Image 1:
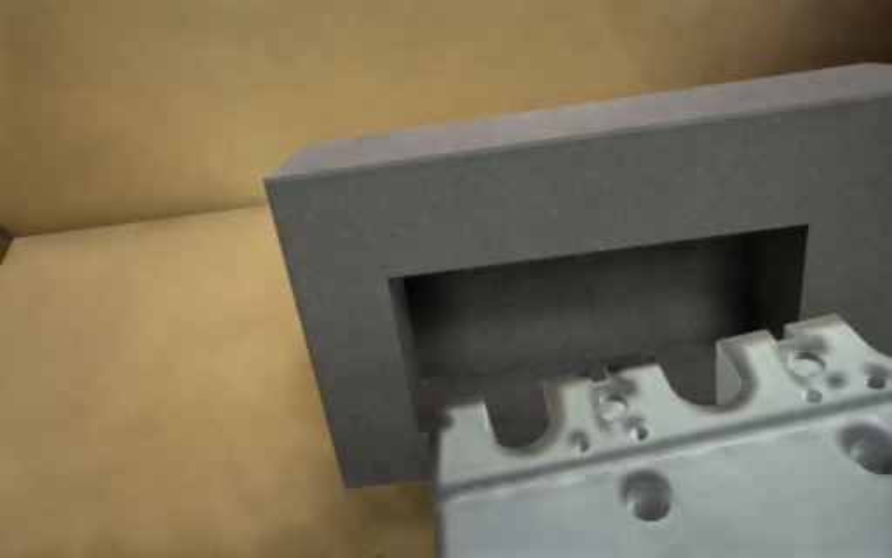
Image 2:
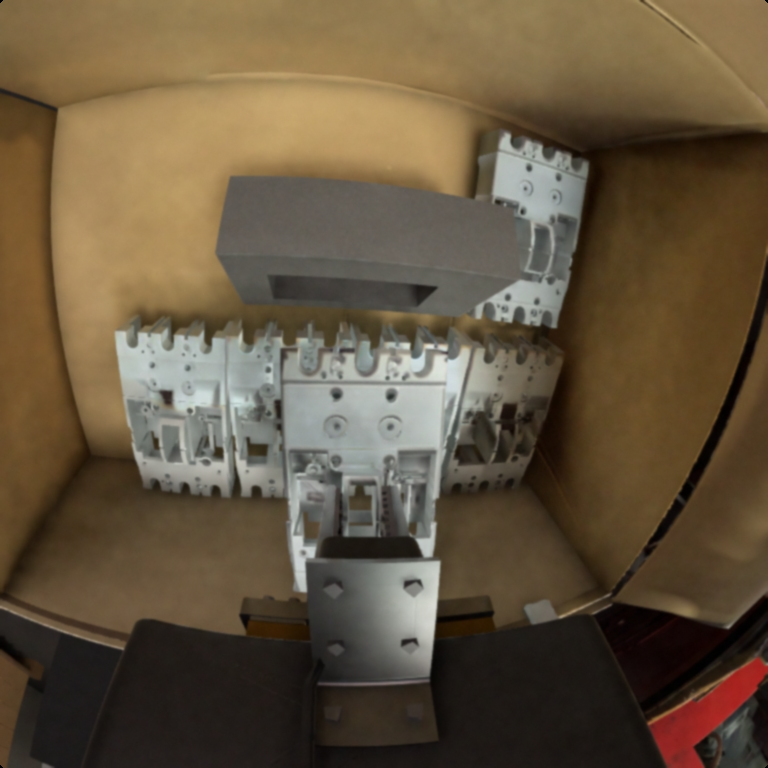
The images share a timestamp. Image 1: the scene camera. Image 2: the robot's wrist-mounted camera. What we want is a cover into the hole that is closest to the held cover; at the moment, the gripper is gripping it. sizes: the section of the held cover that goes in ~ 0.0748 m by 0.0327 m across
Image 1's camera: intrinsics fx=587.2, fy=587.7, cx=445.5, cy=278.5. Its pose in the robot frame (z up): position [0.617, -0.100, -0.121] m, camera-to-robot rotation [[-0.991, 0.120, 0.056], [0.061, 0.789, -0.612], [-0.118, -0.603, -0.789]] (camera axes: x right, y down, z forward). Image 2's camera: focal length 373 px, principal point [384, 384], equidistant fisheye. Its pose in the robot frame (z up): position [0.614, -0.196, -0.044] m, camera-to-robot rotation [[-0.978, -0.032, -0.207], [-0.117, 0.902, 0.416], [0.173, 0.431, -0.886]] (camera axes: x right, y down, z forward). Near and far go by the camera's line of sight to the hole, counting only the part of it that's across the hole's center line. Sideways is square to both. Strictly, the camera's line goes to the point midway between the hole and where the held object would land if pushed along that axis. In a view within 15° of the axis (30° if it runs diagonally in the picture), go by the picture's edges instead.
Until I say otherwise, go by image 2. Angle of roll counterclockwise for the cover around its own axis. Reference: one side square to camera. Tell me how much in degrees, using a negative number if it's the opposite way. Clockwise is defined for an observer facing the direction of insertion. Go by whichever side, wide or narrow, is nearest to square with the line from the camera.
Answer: -1
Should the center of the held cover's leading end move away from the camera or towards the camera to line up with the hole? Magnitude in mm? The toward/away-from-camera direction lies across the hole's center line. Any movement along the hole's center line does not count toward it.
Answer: 2.5 mm towards
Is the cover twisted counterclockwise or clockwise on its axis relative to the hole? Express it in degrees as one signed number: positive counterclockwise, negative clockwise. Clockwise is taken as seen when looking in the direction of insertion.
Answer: 7
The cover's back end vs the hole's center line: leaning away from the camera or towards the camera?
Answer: away
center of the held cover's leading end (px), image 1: [687, 424]
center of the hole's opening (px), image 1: [597, 336]
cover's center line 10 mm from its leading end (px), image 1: [715, 478]
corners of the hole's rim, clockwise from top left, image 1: [387, 278], [808, 223], [791, 390], [417, 433]
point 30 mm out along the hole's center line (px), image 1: [643, 431]
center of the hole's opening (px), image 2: [350, 291]
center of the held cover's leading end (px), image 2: [363, 347]
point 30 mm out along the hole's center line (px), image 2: [348, 351]
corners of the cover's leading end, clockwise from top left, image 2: [280, 347], [292, 345], [433, 348], [448, 351]
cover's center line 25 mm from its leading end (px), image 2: [362, 399]
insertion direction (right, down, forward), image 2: [0.02, -1.00, 0.08]
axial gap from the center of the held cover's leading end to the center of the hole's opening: 27.5 mm
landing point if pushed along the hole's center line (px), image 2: [365, 293]
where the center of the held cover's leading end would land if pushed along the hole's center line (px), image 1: [635, 339]
